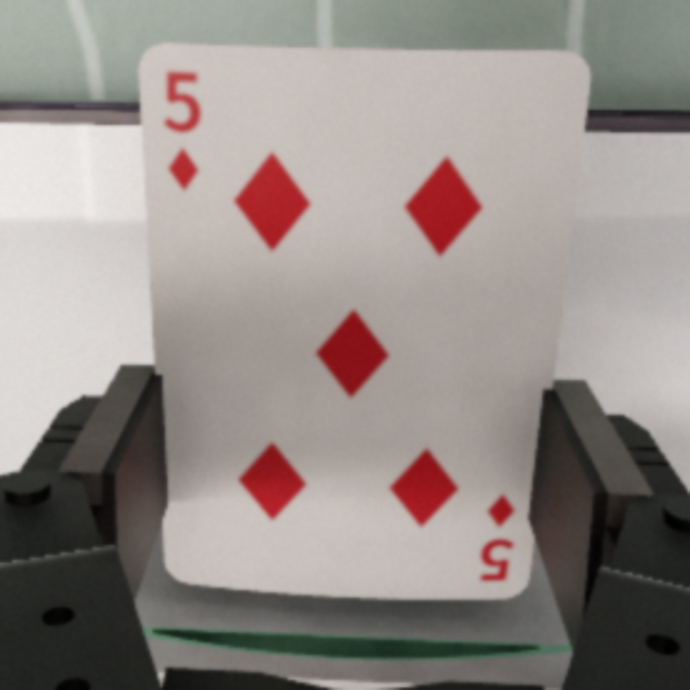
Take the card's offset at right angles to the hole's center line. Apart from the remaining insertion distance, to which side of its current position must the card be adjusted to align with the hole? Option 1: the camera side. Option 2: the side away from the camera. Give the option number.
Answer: 1
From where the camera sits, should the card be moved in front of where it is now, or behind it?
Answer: in front
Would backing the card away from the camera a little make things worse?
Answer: Yes
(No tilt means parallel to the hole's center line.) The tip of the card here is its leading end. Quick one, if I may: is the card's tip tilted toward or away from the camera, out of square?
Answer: Away
